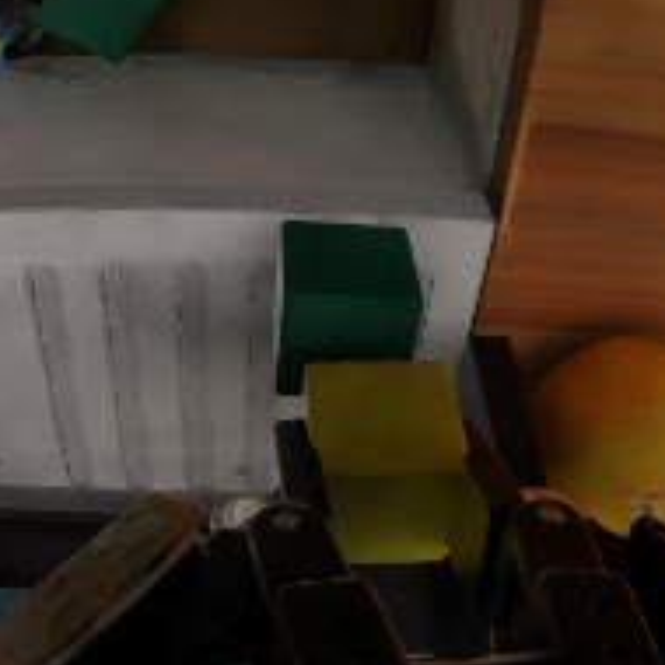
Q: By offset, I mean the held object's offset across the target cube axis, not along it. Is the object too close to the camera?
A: No.

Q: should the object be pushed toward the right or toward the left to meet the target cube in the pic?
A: toward the left

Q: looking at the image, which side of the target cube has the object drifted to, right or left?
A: right
